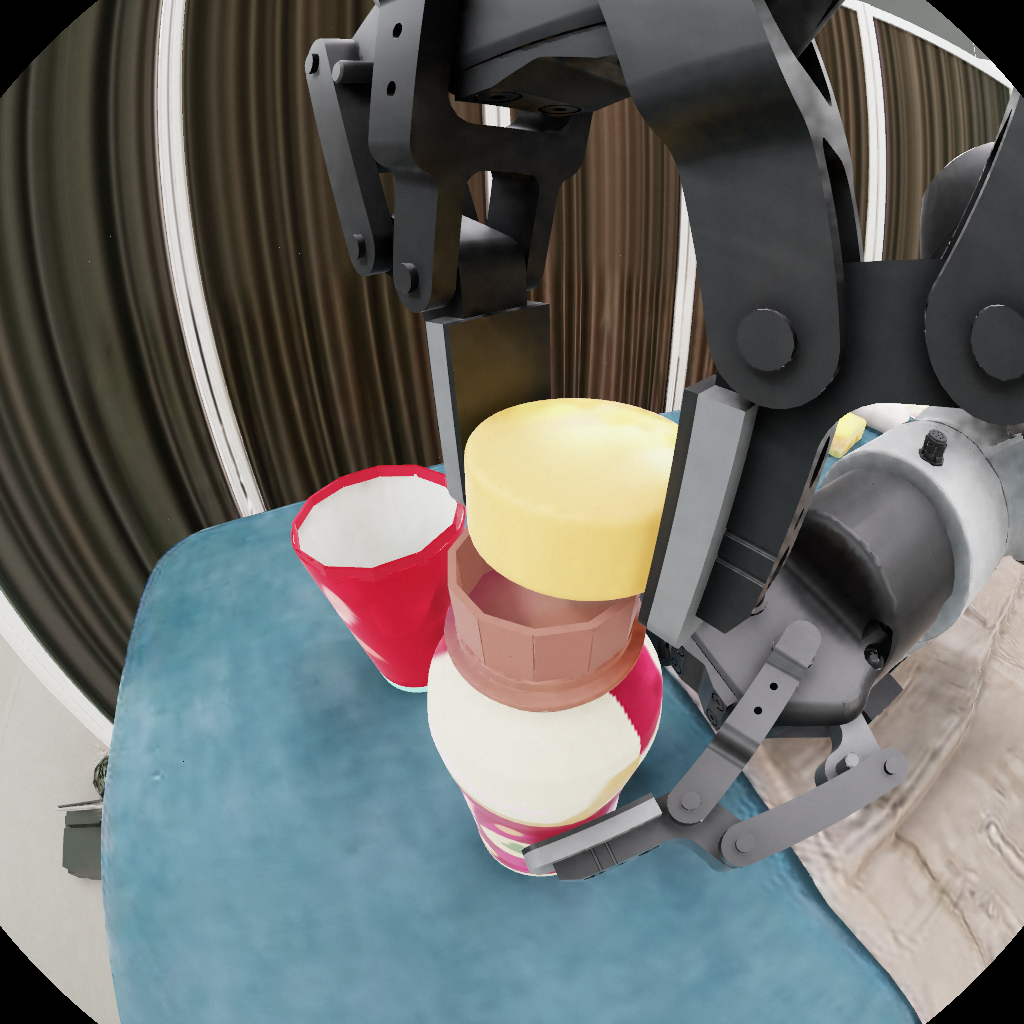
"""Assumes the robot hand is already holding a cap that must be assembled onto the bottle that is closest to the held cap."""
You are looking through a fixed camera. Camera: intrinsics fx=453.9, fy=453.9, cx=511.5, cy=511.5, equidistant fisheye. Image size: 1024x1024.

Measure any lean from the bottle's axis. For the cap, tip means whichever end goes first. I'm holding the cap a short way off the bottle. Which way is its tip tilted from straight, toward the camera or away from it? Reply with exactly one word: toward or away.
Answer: toward
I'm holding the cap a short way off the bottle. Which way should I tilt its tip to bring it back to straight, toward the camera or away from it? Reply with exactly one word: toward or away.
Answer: away
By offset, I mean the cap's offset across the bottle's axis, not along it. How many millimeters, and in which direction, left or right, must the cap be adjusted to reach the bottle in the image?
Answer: 5 mm, left
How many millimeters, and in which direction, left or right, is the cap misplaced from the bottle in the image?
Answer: 5 mm, right
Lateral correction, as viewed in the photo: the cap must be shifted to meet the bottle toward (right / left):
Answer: Left
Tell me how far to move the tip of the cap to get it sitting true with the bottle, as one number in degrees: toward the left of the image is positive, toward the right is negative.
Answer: -2°
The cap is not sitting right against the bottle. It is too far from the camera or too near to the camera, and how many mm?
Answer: Too far from the camera, by 5 mm.
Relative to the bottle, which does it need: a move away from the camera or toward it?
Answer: toward
